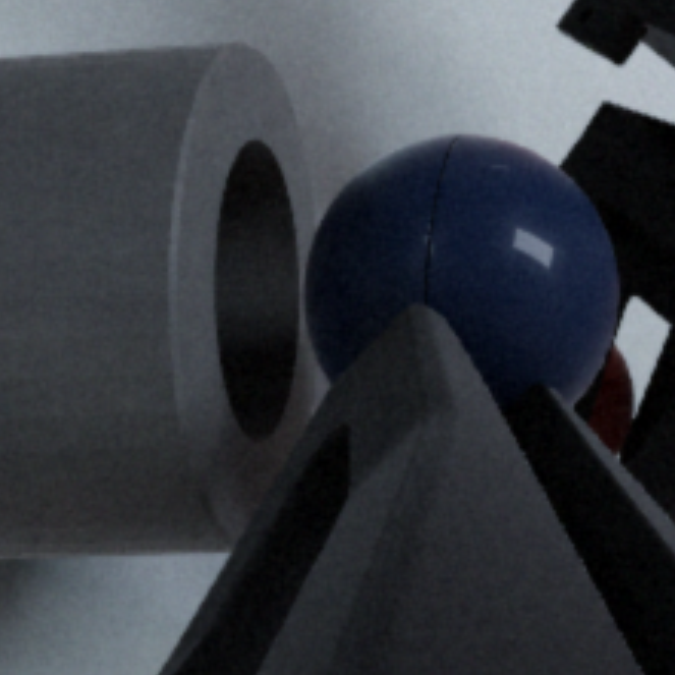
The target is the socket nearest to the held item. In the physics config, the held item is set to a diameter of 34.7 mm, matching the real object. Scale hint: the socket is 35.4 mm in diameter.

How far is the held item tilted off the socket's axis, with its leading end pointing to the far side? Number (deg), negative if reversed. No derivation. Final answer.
5
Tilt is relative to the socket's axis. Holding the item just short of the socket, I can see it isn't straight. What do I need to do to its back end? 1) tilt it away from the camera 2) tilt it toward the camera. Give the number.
1
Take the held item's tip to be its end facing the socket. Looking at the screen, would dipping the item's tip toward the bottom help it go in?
Yes
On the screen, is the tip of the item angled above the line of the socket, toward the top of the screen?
Yes
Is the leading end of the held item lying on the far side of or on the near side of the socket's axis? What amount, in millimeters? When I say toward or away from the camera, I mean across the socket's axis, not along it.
Near side, 6 mm
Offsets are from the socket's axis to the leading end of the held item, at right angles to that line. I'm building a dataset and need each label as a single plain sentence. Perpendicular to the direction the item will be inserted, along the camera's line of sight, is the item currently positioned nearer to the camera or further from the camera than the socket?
It is positioned nearer to the camera.
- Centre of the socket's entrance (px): (262, 287)
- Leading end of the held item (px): (312, 284)
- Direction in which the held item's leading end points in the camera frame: [-0.98, 0.00, 0.18]
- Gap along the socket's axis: 8 mm
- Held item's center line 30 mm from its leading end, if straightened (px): (576, 271)
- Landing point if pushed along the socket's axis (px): (246, 287)
